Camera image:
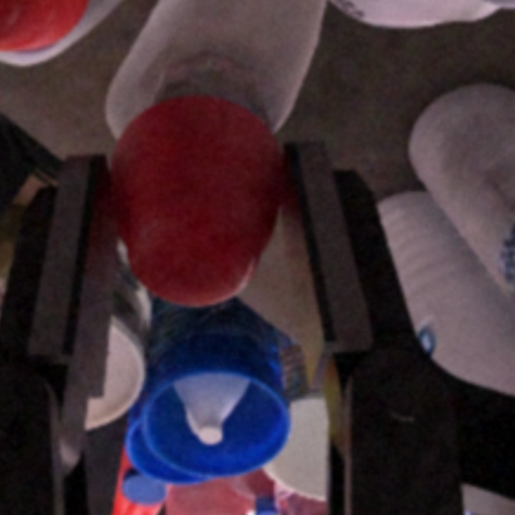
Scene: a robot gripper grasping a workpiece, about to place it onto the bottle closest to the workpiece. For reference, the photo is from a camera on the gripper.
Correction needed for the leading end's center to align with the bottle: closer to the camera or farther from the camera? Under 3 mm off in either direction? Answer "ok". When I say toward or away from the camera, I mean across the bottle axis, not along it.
closer
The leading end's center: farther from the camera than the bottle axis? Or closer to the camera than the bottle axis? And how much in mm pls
5.2 mm farther
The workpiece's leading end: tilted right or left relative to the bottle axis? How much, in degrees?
0°
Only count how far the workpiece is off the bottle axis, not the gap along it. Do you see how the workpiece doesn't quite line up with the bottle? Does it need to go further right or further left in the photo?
It needs to go further right.
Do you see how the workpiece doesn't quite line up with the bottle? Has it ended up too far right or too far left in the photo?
It's ended up too far left.
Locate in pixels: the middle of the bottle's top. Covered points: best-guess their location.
(207, 124)
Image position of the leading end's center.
(197, 175)
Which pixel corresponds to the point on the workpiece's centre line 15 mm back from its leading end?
(194, 214)
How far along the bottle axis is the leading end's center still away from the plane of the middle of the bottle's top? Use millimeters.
14.6 mm
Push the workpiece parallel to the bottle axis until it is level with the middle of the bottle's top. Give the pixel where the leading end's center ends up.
(199, 145)
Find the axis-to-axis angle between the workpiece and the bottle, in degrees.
0
